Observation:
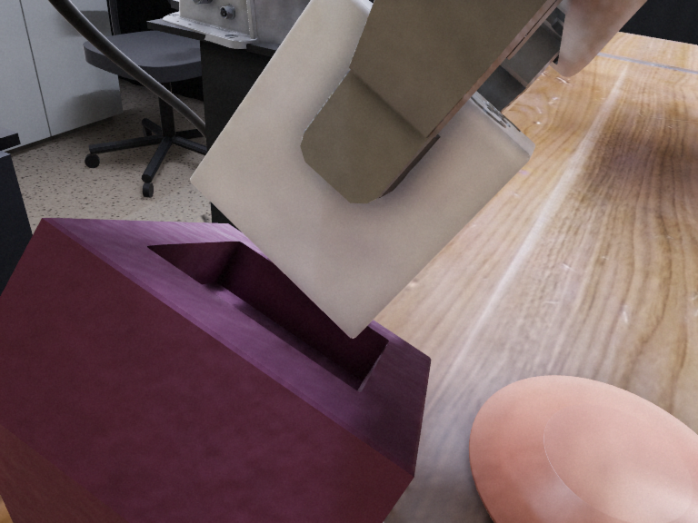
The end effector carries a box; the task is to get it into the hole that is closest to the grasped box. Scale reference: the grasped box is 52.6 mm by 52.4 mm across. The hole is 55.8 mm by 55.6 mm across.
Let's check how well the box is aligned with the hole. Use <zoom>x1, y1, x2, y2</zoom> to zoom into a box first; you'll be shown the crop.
<zoom>50, 60, 480, 490</zoom>
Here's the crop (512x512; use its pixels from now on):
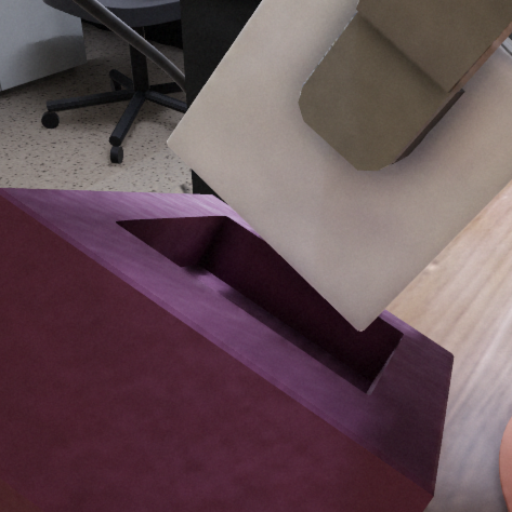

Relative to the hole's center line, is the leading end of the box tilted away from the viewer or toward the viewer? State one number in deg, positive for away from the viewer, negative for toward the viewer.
16

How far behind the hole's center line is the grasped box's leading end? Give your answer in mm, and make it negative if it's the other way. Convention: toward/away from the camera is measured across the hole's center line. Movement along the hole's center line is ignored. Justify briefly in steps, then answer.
Leading end at (313, 211), hole at (282, 286)
Gap along the axis ≈ 16.5 mm
Pushed straight in, it lands at (275, 272)
Its miss has a component of 8.7 px away from the viewer
Scale that way ≈ 1.13 px/mm
Offset = 8.7 / 1.13 = 7.7 mm
So: 7.7
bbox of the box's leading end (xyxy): [162, 123, 424, 335]
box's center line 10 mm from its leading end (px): (340, 179)
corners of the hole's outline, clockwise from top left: (112, 220), (225, 215), (404, 333), (369, 396)
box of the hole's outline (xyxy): [112, 215, 404, 396]
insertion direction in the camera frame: [-0.53, 0.84, 0.14]
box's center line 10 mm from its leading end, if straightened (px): (336, 173)
